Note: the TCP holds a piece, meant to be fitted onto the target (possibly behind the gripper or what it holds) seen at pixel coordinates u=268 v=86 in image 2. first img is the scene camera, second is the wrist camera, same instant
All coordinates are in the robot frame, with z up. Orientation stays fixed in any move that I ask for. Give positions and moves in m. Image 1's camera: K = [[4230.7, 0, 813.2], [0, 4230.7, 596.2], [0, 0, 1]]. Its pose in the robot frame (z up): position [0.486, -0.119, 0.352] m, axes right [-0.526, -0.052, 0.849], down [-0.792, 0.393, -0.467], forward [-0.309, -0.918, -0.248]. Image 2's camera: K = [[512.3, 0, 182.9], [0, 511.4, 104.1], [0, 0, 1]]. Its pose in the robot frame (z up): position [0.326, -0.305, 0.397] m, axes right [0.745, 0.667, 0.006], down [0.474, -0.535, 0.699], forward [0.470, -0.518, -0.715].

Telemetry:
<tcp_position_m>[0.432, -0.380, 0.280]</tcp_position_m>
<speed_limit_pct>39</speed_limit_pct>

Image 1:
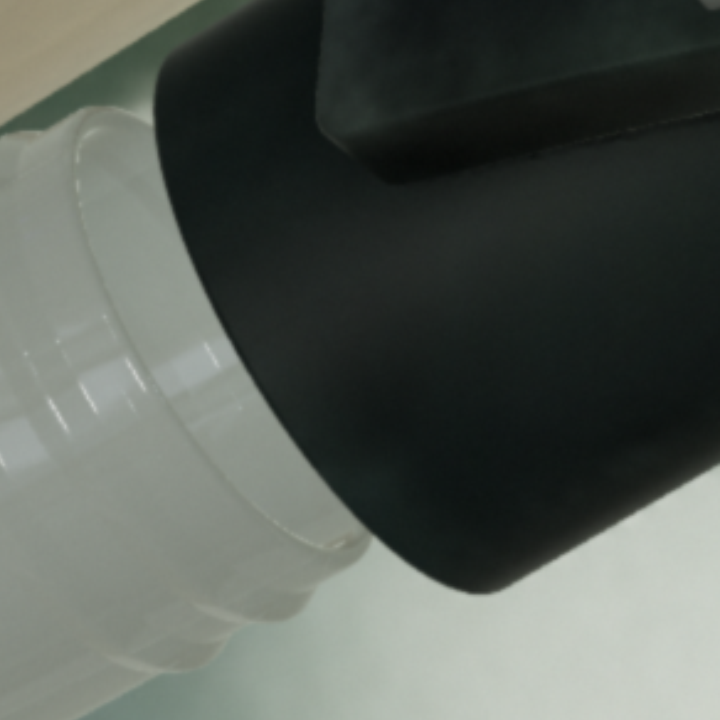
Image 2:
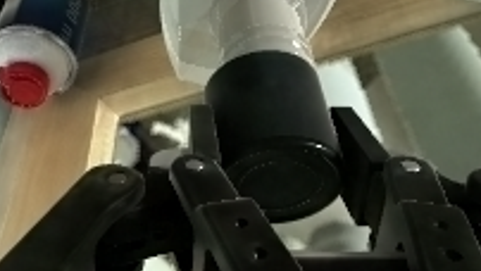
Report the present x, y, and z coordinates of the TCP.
[0.432, -0.380, 0.280]
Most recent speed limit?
39%
